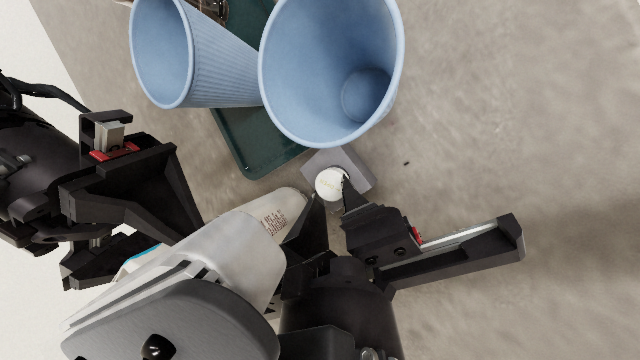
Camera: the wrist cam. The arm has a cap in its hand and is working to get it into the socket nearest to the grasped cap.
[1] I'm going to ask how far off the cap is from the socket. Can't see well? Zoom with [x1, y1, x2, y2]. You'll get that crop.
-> [290, 120, 390, 220]
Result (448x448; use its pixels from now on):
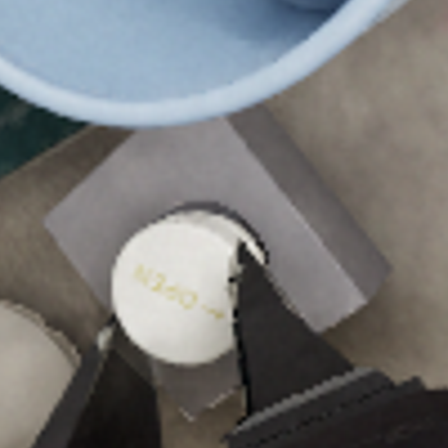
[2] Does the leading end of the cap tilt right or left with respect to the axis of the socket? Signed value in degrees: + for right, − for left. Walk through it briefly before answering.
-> Leading end at x=199, y=279
10 mm back along its center line: x=185, y=289
If it were straight, that would be at x=181, y=292
The difference has a component of 4.4 px right
At about 4.51 px/mm, that's 4.4 / 4.51 = 1.0 mm
Its back end leans asin(1.0 / 10) = 6° that way, so its leading end points left
So: -6
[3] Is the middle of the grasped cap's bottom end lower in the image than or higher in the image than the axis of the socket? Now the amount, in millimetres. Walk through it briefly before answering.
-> Leading end at x=199, y=279, socket at x=203, y=269
Gap along the axis ≈ 10.1 mm
Pushed straight in, it lands at x=216, y=268
Its miss has a component of 2.1 px up in the image
Scale that way ≈ 4.24 px/mm
Offset = 2.1 / 4.24 = 0.5 mm
So: higher, 0.5 mm
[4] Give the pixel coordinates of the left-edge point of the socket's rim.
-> x=141, y=261
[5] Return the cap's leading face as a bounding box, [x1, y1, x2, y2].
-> [135, 211, 267, 346]
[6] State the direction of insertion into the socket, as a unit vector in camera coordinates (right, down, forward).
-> [0.44, -0.24, 0.86]
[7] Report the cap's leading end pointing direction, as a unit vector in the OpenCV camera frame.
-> [0.35, -0.20, 0.91]
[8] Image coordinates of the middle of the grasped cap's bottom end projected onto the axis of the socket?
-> x=186, y=280
